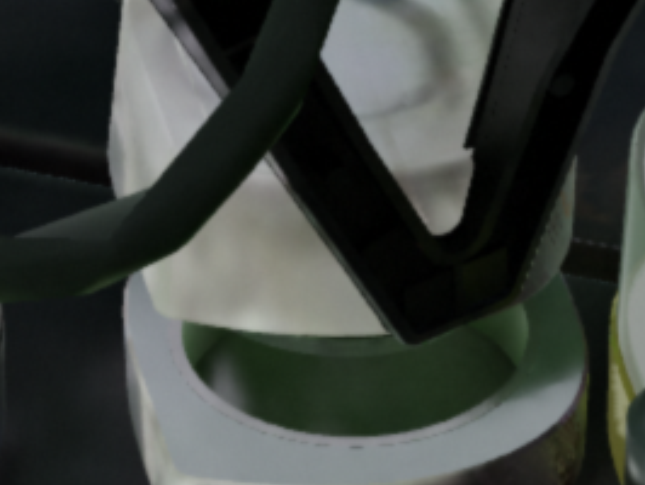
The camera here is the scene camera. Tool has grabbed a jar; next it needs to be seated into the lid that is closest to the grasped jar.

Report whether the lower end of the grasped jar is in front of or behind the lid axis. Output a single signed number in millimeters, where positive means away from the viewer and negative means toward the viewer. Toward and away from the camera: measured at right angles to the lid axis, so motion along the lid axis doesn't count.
3.8

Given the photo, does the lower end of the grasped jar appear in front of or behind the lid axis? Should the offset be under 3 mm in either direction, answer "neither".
Behind

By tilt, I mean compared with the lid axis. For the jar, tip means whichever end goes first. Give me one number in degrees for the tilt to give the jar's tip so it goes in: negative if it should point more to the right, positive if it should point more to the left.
-4°

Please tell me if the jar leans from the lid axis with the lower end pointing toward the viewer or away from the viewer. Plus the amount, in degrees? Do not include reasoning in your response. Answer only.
Toward, 2°

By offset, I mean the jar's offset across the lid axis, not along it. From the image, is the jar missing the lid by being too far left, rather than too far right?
Yes
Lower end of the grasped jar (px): [332, 261]
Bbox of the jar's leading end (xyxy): [170, 170, 494, 357]
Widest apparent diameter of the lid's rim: 342 px
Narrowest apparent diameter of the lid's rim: 207 px
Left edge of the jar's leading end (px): [170, 253]
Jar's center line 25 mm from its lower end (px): [347, 70]
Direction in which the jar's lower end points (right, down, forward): [-0.07, 0.83, 0.55]
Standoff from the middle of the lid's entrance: 6.1 mm
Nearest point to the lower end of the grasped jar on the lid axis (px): [354, 282]
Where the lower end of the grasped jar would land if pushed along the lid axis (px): [333, 305]
